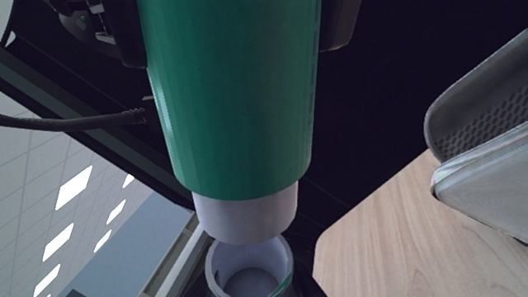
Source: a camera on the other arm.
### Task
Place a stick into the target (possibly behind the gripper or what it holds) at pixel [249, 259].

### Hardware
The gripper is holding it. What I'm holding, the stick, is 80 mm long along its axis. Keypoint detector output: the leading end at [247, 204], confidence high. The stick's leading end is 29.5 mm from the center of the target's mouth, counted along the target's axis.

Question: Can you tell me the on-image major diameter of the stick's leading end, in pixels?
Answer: 99
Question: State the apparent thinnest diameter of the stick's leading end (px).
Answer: 71
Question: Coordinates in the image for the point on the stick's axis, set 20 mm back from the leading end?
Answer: [238, 115]
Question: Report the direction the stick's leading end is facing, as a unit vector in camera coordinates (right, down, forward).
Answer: [0.03, 0.83, 0.55]
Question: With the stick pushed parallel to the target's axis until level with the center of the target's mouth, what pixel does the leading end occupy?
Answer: [251, 269]
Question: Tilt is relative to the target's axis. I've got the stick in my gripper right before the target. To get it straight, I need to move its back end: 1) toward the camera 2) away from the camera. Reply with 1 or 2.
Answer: 1
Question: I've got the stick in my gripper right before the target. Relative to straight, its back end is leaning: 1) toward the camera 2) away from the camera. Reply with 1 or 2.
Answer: 2
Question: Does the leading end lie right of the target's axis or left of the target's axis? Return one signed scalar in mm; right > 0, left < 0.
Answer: 0.3
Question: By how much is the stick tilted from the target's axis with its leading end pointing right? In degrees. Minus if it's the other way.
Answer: 1
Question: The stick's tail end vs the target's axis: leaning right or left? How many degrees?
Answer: 1° left
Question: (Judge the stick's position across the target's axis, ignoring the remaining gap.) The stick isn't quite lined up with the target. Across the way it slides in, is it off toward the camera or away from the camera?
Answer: toward
